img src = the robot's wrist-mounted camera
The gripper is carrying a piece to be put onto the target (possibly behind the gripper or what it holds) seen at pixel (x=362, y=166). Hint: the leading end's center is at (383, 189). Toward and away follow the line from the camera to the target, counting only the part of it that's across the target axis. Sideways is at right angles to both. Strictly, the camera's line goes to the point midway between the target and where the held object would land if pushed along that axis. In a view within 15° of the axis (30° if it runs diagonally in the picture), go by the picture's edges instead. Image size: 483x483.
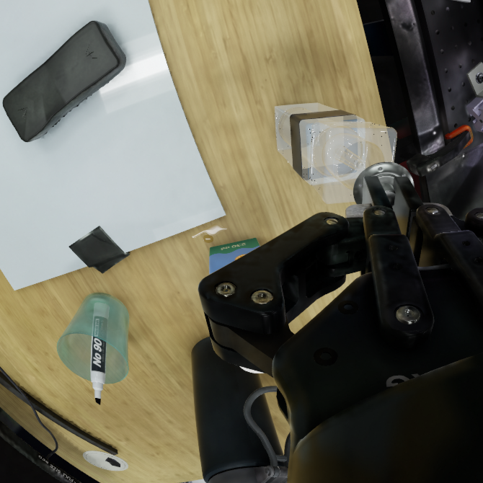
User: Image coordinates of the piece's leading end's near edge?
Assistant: (360, 172)
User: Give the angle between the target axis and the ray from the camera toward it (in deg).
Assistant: 30°
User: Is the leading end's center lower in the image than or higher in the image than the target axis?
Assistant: lower
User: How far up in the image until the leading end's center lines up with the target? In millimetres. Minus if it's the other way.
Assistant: 4
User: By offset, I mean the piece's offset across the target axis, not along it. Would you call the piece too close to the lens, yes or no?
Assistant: Yes
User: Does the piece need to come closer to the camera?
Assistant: No.
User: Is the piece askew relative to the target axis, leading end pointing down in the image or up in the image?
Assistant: up
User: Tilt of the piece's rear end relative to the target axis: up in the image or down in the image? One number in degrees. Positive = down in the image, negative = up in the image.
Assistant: 18
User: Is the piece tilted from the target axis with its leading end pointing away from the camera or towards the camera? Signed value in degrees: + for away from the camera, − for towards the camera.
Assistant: 11
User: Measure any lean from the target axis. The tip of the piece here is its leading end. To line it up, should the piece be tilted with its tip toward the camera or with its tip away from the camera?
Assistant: Tilt it 11° with its tip toward the camera.
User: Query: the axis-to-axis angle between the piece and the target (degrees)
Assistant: 21°
